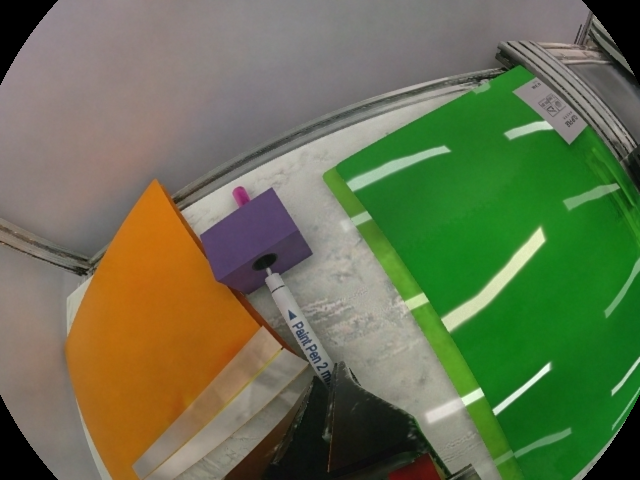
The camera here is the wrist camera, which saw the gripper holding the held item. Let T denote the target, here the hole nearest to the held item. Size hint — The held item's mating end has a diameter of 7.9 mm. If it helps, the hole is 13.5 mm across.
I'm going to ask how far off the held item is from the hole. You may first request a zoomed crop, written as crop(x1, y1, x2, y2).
crop(220, 230, 320, 330)
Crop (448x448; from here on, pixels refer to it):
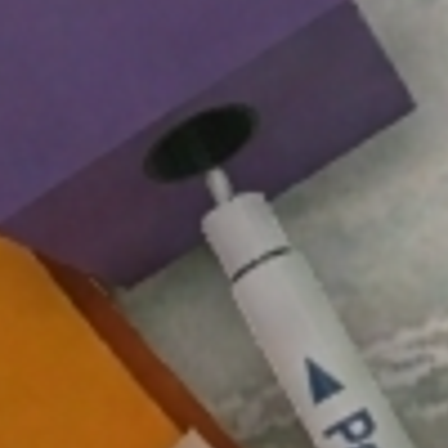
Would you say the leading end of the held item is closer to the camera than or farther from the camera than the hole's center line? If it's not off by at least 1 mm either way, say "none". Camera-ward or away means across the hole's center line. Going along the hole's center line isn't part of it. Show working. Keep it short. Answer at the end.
Leading end at (211, 170), hole at (202, 144)
Gap along the axis ≈ 3.6 mm
Pushed straight in, it lands at (198, 146)
Its miss has a component of 0.5 px closer to the camera
Scale that way ≈ 3.68 px/mm
Offset = 0.5 / 3.68 = 0.1 mm
Answer: none
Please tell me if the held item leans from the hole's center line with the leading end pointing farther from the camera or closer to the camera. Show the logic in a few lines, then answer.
If it were straight, the held item would be seen about 65° from end-on
It's seen about 70° from end-on
Its back end leans 70 - 65 = 5° farther from the camera, so its leading end points closer to the camera
Answer: closer
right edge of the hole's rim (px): (252, 118)
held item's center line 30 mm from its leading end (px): (333, 393)
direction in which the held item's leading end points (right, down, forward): [-0.51, -0.79, 0.34]
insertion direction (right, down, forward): [-0.51, -0.76, 0.41]
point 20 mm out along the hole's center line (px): (277, 285)
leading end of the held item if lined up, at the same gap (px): (215, 169)
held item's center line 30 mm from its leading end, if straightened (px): (331, 391)
